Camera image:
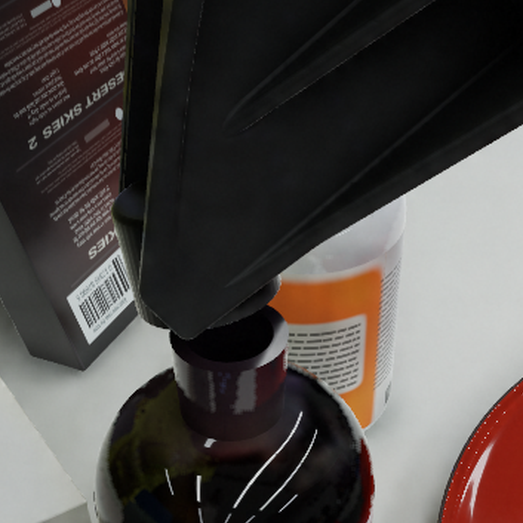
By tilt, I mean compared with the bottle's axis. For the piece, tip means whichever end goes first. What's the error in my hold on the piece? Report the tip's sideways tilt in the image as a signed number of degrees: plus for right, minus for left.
9.5°

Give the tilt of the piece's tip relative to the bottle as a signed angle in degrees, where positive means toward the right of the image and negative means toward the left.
+9.5°

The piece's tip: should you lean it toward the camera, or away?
away

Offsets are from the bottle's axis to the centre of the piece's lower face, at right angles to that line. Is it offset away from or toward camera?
Away

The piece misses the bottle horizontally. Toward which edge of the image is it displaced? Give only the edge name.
left

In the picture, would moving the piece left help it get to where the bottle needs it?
No
